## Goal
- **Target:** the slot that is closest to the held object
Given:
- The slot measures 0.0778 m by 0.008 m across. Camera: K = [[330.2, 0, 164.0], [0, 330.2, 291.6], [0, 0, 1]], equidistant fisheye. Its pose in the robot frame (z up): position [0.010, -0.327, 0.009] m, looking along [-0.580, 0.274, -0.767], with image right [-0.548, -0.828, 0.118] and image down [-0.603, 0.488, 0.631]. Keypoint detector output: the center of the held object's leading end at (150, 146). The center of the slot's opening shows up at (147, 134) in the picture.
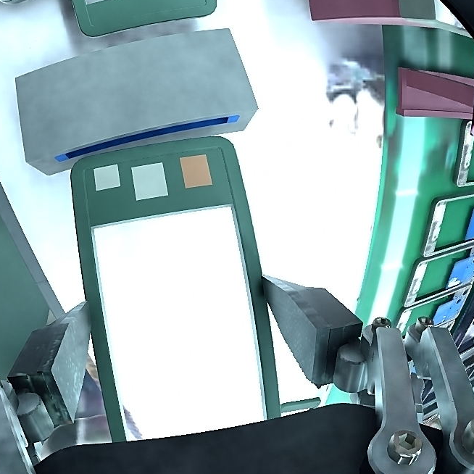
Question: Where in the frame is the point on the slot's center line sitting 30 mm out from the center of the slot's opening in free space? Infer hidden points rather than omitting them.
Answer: (161, 195)

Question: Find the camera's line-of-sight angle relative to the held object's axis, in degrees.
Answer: 63

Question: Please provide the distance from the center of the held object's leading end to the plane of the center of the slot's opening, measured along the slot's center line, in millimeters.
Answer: 6

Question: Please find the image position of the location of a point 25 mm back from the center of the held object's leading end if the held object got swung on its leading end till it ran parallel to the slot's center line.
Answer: (162, 196)

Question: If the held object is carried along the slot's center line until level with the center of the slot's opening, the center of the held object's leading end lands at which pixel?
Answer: (147, 136)

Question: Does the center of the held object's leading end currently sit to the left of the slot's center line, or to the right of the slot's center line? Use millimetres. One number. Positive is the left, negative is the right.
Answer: 0

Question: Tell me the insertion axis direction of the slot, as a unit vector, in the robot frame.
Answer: [0.77, -0.32, -0.55]

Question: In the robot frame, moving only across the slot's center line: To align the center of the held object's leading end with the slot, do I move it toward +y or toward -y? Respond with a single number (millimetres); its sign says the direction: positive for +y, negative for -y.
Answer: 0

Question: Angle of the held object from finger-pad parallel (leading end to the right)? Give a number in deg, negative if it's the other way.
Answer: -1

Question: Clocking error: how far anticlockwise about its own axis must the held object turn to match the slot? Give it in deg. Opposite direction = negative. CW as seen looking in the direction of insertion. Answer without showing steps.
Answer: +1

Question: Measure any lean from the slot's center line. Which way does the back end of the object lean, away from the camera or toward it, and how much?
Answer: Toward the camera, 9 degrees.

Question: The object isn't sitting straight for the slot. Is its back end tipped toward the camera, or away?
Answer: Toward

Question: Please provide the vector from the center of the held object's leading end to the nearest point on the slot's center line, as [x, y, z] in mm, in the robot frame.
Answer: [1.1, -0.2, 1.7]

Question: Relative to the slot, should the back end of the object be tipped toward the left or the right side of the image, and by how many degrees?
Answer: Toward the right side, 3 degrees

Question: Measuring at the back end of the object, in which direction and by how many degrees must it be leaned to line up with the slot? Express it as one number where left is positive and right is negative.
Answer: -3°
